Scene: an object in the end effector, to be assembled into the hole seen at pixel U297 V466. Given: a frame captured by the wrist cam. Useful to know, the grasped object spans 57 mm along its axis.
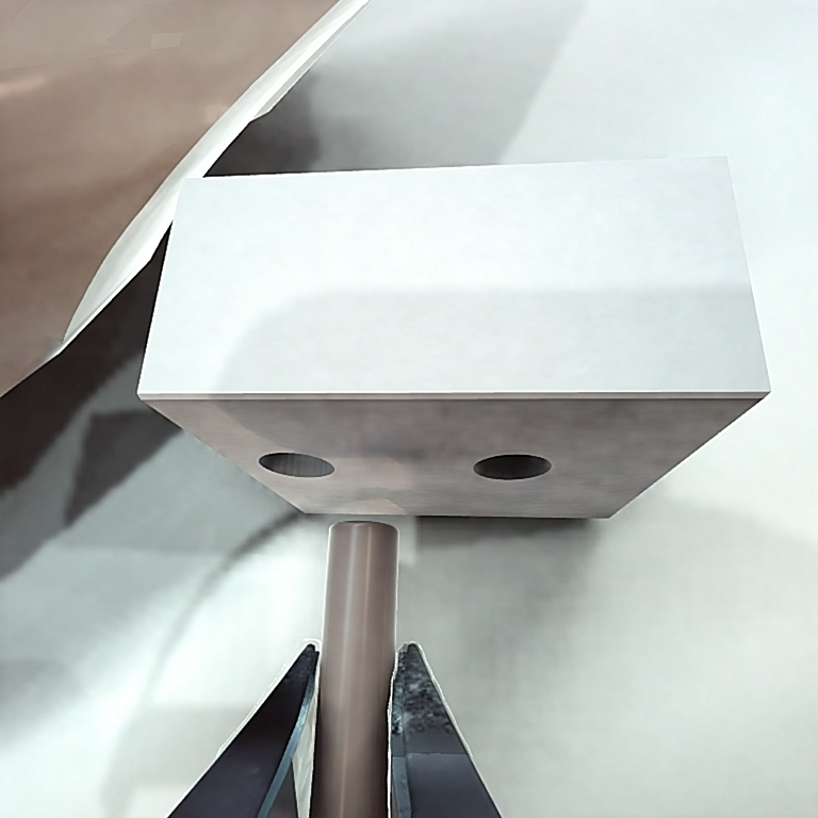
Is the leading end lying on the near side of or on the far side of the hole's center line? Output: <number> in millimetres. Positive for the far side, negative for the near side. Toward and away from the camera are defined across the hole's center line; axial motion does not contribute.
-6.2
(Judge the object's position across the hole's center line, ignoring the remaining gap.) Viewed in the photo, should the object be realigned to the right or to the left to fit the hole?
Left
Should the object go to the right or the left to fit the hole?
It should go to the left.
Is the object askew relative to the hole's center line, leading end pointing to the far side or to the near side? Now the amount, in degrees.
0 degrees
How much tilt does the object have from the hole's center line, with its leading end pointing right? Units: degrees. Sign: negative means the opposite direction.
-1
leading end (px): (364, 527)
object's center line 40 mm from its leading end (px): (351, 795)
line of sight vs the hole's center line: 76 degrees
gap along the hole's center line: 11.6 mm
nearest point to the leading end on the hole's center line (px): (290, 528)
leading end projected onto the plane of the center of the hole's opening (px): (368, 462)
